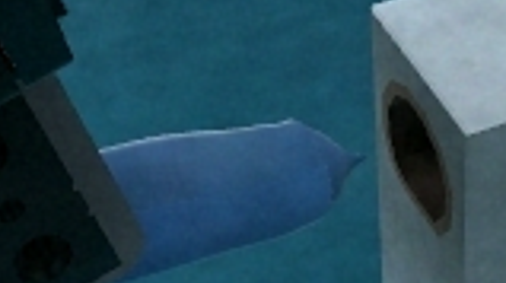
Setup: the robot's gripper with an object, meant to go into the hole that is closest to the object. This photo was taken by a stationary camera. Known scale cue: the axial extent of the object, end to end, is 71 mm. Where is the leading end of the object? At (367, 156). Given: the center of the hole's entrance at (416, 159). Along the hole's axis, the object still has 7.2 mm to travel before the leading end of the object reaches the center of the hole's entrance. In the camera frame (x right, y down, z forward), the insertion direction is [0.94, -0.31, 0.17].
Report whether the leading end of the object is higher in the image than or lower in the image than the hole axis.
Higher
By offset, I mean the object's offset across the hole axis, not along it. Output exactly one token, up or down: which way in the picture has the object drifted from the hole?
up
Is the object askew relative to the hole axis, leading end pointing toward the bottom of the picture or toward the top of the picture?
Down
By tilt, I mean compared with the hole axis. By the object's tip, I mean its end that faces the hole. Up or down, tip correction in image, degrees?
Up 4°
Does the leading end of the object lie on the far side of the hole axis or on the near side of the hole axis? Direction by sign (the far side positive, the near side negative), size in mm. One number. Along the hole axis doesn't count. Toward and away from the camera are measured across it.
-4
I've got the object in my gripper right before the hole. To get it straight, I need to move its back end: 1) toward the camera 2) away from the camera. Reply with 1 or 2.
2
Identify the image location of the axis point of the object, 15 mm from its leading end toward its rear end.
(259, 182)
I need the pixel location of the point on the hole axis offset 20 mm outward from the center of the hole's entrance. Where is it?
(276, 206)
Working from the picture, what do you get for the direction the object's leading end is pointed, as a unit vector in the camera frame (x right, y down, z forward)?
[0.94, -0.23, 0.25]
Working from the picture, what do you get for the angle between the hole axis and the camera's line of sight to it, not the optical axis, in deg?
72
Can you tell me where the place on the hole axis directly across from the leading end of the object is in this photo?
(366, 176)
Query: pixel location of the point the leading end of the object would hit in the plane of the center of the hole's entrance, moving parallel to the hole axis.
(418, 139)
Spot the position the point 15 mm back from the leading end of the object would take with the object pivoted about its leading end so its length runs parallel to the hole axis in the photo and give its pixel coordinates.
(259, 191)
